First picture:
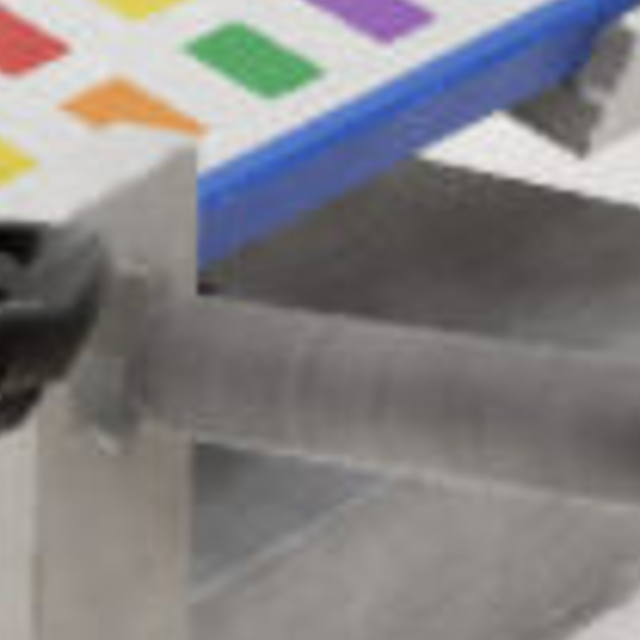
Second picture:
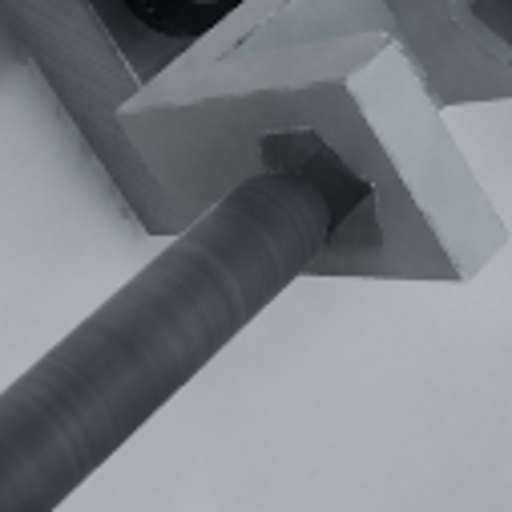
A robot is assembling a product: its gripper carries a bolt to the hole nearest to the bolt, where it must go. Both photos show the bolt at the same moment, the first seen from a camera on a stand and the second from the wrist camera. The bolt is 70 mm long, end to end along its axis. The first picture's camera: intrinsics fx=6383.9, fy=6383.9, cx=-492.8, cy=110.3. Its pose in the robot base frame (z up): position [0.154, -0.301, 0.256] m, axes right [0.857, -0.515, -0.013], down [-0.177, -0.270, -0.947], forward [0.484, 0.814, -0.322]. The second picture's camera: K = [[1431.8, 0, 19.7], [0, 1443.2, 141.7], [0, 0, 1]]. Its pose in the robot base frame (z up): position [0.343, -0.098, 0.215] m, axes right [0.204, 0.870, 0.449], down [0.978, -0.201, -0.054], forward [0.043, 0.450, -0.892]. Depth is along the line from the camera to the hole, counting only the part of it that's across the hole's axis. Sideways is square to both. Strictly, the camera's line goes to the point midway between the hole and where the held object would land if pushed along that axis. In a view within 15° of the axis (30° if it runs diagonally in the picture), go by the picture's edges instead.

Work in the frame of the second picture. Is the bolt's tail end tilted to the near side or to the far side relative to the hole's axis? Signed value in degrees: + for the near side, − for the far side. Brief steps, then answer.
If it were straight, the bolt would be seen about 60° from end-on
It's seen about 55° from end-on
Its tail end leans 60 - 55 = 5° to the near side, so its leading end points to the far side
=> 5
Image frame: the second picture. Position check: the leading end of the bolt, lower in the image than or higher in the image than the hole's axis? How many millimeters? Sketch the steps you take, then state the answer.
Leading end at [299, 200], hole at [318, 187]
Gap along the axis ≈ 1.9 mm
Pushed straight in, it lands at [315, 185]
Its miss has a component of 3.9 px toward the top of the picture
Scale that way ≈ 13.26 px/mm
Offset = 3.9 / 13.26 = 0.3 mm
=> Higher, 0.3 mm
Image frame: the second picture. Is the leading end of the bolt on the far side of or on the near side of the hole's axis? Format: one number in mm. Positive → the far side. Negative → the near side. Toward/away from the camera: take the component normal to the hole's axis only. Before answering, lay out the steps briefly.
The second picture: leading end at [299, 200], hole at [318, 187]
The first picture: leading end at [147, 359], hole at [120, 348]
Let g be the gap along the axis, d the offset away from the second picture's camera, and s the offset downward in the second picture
s ≈ -0.3 mm
In the second picture it looks 1.7 mm out along the axis: 0.86 g + 0.51 d = 1.7
In the first picture it looks 0.3 mm across the axis (down is positive): 0.67 d - 0.74 s = 0.3
Solving: g = 1.9 mm, d = 0.1 mm
=> 0.1
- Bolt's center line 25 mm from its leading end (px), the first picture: [541, 421]
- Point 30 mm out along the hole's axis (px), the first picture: [608, 456]
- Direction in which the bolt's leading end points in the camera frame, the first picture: [-0.78, -0.11, 0.61]
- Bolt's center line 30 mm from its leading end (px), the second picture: [25, 452]
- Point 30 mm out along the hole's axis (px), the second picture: [43, 452]
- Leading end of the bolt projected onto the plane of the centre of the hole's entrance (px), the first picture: [118, 352]
